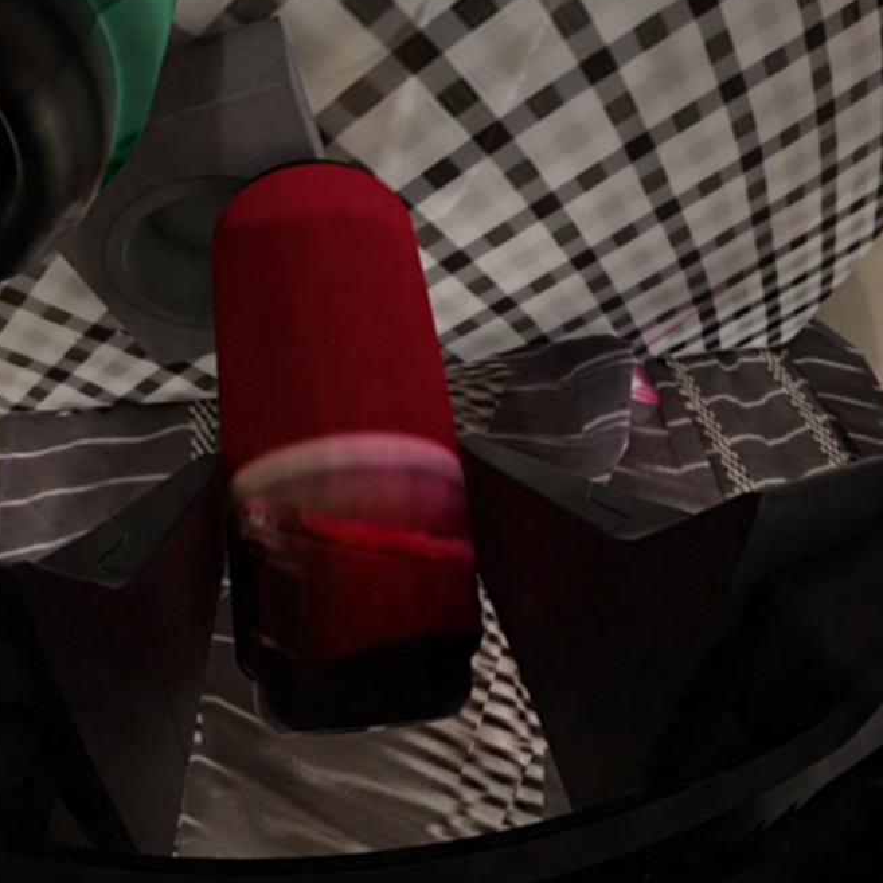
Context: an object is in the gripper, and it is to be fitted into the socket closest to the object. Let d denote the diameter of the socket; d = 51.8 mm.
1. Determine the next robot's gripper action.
Tilt the object's tail end 6 degrees away from the camera, pivoting on its leading end. Shift the object 26 mm left and 14 mm away from the camera. Then push it straight in.
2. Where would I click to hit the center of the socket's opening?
(215, 263)
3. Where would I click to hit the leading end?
(310, 229)
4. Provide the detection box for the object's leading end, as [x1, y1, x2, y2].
[223, 155, 396, 290]
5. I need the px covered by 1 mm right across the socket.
3.6
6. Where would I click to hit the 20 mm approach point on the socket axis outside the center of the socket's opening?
(215, 321)
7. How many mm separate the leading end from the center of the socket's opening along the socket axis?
3 mm
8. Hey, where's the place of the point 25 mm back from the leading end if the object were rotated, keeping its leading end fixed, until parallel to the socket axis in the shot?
(321, 305)
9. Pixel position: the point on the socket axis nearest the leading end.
(215, 271)
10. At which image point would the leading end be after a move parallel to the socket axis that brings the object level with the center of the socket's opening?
(309, 220)
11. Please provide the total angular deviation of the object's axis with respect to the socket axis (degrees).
6
